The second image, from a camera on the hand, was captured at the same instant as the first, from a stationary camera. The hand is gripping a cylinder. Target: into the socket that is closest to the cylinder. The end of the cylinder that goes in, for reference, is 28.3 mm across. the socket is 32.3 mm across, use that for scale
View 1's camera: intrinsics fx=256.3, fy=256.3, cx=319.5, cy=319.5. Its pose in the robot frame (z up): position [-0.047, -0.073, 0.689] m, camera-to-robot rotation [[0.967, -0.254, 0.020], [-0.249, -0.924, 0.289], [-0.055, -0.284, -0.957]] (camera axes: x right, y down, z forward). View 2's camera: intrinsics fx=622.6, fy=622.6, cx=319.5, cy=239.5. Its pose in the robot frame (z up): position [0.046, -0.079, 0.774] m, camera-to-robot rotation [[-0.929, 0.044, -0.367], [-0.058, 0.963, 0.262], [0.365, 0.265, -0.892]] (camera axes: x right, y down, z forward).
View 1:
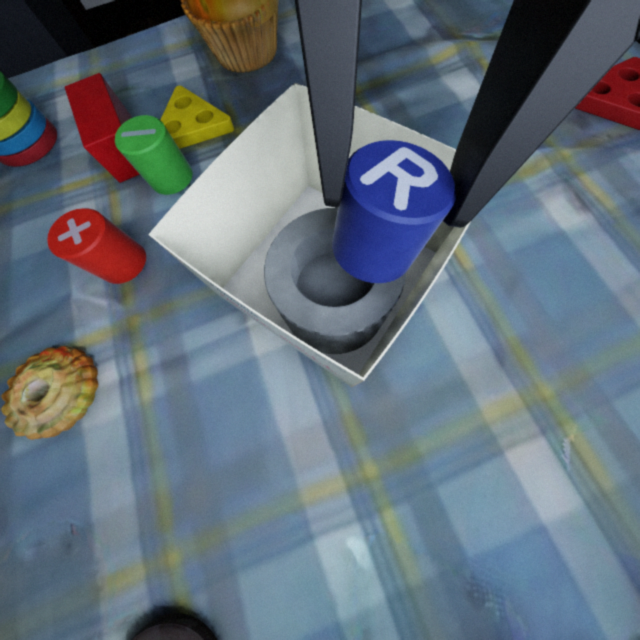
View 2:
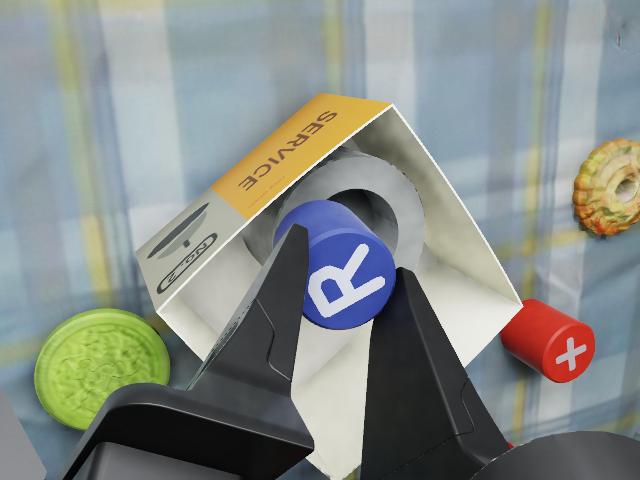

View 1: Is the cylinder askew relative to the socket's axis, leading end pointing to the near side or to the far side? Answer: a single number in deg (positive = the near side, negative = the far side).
+6.4
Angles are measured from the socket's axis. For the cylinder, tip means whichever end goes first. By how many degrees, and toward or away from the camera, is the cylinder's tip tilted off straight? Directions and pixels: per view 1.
6.4 degrees, toward the camera.
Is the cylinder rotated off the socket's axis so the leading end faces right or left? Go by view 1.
left
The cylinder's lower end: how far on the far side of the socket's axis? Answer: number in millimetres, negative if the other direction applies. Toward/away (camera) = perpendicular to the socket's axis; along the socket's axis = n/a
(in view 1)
+4.9
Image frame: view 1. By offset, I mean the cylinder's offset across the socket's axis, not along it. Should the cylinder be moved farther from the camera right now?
No
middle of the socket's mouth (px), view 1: (333, 265)
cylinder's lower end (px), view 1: (371, 249)
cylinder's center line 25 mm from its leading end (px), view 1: (397, 188)
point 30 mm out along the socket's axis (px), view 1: (333, 209)
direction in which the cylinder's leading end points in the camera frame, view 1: [-0.07, 0.37, 0.93]
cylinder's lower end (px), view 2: (319, 244)
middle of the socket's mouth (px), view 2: (352, 239)
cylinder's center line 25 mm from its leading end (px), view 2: (340, 276)
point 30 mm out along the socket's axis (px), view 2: (398, 268)
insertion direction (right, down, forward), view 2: [-0.37, -0.27, 0.89]
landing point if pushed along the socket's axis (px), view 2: (312, 239)
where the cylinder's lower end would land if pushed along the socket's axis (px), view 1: (369, 257)
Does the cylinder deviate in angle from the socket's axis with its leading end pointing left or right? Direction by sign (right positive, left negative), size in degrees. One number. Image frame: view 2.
+8.7
